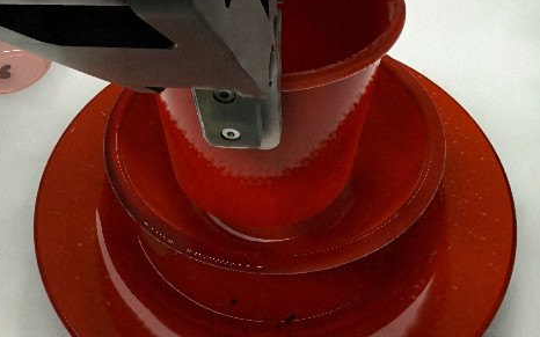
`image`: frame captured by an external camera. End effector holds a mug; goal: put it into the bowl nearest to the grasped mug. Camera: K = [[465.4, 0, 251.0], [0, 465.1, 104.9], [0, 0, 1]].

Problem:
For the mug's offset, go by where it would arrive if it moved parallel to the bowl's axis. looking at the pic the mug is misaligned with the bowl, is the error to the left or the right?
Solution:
to the left
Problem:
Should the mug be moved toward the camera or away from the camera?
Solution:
away from the camera
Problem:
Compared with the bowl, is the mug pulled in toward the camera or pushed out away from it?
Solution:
Pulled in
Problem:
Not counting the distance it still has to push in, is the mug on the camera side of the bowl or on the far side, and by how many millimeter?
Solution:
On the camera side, 28.7 mm.
